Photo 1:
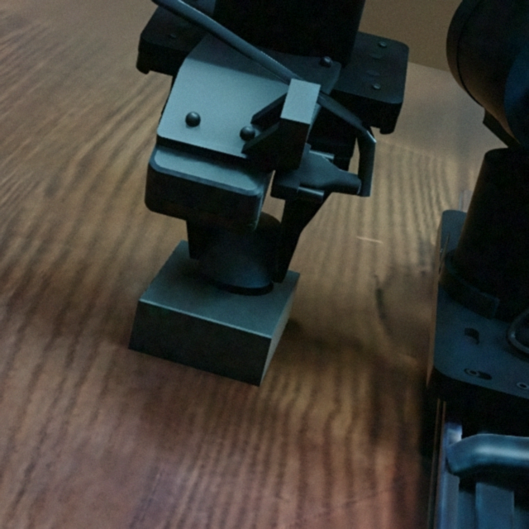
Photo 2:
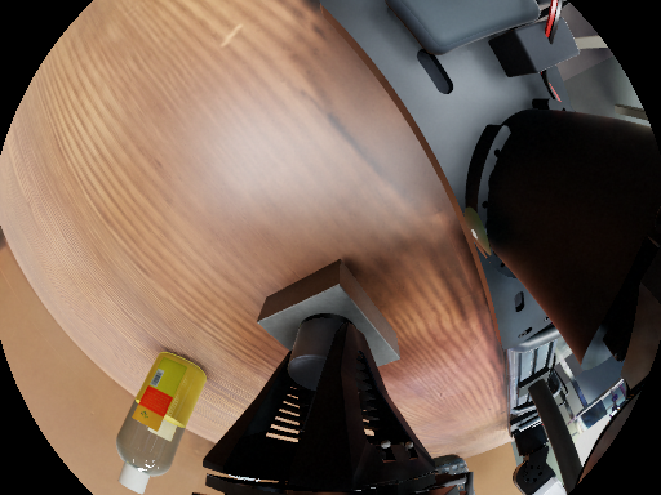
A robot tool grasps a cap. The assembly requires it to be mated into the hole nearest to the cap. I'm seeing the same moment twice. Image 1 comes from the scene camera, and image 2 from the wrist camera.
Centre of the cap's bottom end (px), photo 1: (233, 273)
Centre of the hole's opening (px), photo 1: (236, 278)
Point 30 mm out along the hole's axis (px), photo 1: (251, 214)
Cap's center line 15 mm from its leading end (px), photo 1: (241, 240)
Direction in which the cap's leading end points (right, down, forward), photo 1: [-0.22, 0.93, 0.29]
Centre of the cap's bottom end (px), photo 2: (326, 338)
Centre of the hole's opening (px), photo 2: (327, 333)
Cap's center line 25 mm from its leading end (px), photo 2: (319, 375)
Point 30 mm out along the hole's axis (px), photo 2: (323, 380)
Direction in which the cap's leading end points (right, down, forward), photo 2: [0.12, -0.42, 0.90]
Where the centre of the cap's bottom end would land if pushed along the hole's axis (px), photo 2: (326, 335)
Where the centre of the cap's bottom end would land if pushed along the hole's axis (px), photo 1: (232, 278)

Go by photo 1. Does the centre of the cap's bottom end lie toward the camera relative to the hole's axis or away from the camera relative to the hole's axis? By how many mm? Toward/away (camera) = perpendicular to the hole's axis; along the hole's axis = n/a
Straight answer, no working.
Toward, 1.0 mm

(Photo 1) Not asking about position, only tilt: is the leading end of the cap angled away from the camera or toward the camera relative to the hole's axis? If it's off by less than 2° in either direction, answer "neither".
Toward

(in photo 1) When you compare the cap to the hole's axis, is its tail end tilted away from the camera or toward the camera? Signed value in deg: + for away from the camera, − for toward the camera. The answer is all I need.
5
